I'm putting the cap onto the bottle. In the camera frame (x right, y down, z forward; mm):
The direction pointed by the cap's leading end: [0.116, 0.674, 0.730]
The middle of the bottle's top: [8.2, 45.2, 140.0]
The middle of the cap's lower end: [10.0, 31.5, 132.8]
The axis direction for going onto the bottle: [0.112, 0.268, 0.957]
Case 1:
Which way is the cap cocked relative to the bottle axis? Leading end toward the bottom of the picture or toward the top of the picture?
down
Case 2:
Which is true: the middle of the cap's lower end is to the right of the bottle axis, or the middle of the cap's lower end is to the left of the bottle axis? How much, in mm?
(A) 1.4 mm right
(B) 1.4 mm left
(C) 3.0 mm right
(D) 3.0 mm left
C
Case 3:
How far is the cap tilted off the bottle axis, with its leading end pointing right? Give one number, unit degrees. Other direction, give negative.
0.9
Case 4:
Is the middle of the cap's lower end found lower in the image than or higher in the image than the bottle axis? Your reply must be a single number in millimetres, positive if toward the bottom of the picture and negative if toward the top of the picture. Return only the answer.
-11.3
